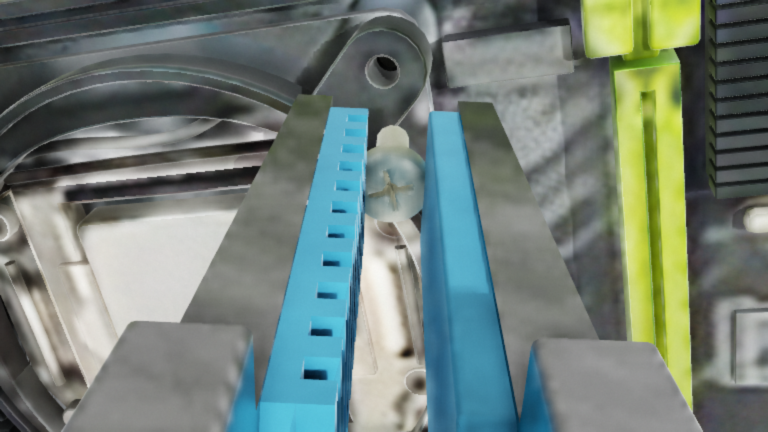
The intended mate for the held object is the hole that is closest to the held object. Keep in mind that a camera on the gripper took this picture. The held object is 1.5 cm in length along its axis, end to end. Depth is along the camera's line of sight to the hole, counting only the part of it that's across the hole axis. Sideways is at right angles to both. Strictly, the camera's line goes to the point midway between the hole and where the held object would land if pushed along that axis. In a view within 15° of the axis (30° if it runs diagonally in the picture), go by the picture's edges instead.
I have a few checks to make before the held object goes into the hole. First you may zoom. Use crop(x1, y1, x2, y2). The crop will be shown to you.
crop(320, 10, 540, 230)
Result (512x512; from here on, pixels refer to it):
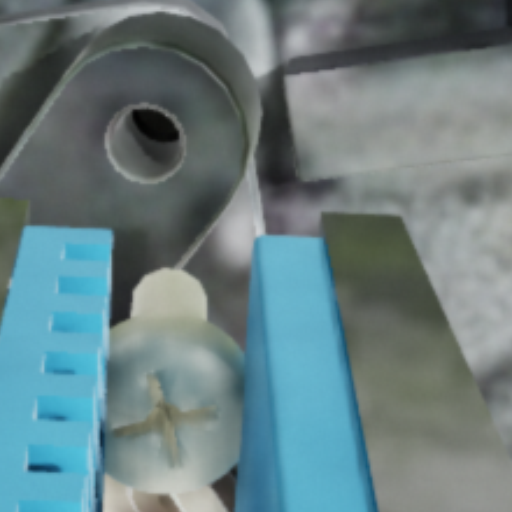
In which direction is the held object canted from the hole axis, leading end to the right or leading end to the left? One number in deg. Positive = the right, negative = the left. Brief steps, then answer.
Leading end at (169, 301)
10 mm back along its center line: (166, 376)
If it were straight, that would be at (138, 377)
The difference has a component of 24.7 px to the right
At about 20.89 px/mm, that's 24.7 / 20.89 = 1.2 mm
Its back end leans asin(1.2 / 10) = 7° that way, so its leading end points to the left
Answer: -7
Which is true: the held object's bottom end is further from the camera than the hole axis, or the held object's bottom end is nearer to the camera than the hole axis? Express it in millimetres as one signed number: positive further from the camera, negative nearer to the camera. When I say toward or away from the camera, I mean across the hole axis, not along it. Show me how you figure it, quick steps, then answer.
Leading end at (169, 301), hole at (145, 143)
Gap along the axis ≈ 12.2 mm
Pushed straight in, it lands at (200, 225)
Its miss has a component of 49.7 px further from the camera
Scale that way ≈ 16.46 px/mm
Offset = 49.7 / 16.46 = 3.0 mm
Answer: 3.0
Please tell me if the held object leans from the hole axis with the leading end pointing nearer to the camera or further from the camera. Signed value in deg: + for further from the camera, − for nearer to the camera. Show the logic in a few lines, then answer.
Leading end at (169, 301)
10 mm back along its center line: (166, 376)
If it were straight, that would be at (138, 377)
The difference has a component of 11.9 px nearer to the camera
At about 18.94 px/mm, that's 11.9 / 18.94 = 0.6 mm
Its back end leans asin(0.6 / 10) = 3° that way, so its leading end points further from the camera
Answer: 3
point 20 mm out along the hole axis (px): (80, 264)
